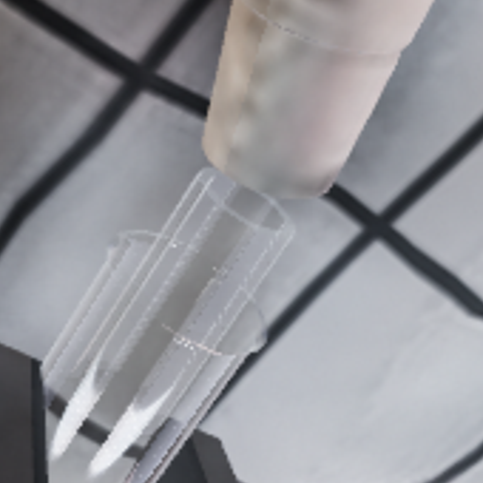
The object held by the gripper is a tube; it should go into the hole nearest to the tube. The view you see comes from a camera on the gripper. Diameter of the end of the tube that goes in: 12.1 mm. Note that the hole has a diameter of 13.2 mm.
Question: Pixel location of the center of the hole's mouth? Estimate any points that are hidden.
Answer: [266, 162]
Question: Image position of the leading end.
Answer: [247, 202]
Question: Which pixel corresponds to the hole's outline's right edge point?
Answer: [325, 183]
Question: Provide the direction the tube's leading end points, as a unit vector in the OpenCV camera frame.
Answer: [0.50, -0.79, -0.36]
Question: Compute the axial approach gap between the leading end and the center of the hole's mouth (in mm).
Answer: 4.3 mm
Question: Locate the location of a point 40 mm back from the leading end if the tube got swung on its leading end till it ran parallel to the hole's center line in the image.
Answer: [154, 458]
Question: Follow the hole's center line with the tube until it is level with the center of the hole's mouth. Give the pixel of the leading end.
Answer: [259, 168]
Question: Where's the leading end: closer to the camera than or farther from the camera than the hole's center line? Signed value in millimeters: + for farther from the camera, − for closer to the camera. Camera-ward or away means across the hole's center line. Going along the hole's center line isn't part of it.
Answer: -2.0
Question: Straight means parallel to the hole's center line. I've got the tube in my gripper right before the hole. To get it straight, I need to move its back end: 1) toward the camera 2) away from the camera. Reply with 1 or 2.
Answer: 2
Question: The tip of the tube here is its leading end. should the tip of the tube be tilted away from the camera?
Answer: no
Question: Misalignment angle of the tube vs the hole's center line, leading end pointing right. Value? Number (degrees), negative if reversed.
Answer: +13.1
